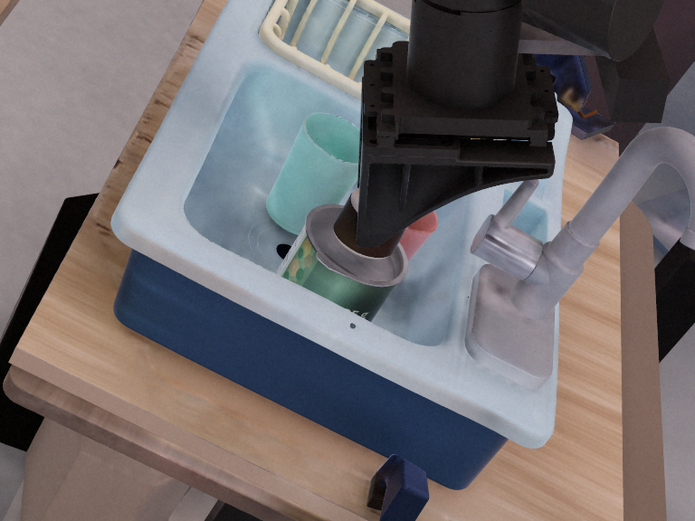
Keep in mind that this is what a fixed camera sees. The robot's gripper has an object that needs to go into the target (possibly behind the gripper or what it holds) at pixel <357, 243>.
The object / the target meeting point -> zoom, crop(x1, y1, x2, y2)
crop(270, 150, 430, 310)
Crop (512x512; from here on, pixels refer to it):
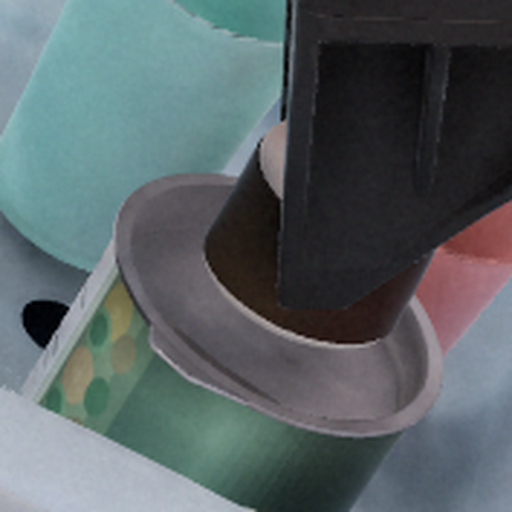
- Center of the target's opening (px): [280, 299]
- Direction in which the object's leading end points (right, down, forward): [-0.41, 0.71, 0.57]
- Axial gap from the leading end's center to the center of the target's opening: 0.9 mm
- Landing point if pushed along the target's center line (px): [289, 303]
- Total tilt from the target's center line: 3°
